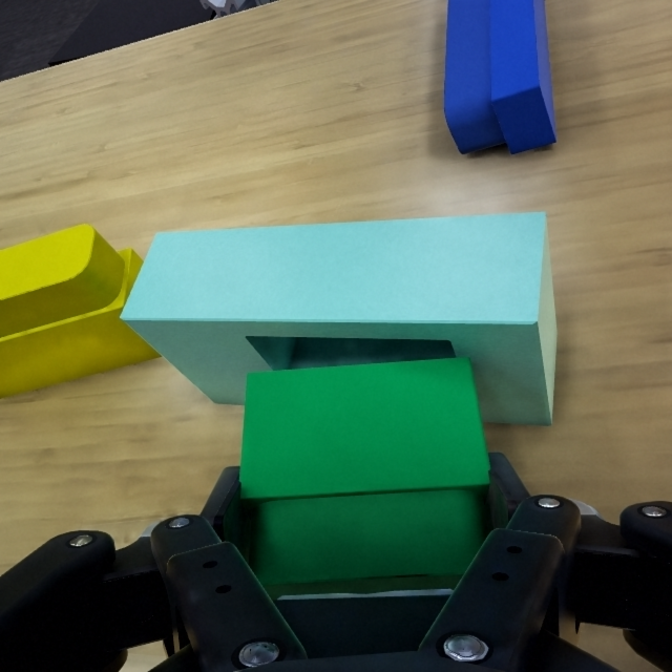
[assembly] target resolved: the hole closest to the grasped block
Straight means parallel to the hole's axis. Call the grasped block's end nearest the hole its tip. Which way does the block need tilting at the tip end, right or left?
Right

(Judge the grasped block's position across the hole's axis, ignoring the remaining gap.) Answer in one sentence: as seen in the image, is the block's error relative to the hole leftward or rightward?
Its error is rightward.

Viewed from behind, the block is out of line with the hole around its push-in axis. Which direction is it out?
Clockwise

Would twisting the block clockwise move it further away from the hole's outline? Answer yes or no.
Yes

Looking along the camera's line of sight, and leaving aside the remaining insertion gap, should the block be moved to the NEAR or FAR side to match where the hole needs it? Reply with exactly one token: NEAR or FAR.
FAR

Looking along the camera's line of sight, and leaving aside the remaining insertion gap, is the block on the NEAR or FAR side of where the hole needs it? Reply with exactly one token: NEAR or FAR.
NEAR

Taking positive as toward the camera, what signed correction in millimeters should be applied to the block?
-3.5 mm

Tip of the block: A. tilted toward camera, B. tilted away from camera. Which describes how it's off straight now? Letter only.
B

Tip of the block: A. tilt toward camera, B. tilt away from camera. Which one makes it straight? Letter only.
A

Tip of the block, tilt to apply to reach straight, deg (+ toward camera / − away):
9.8°
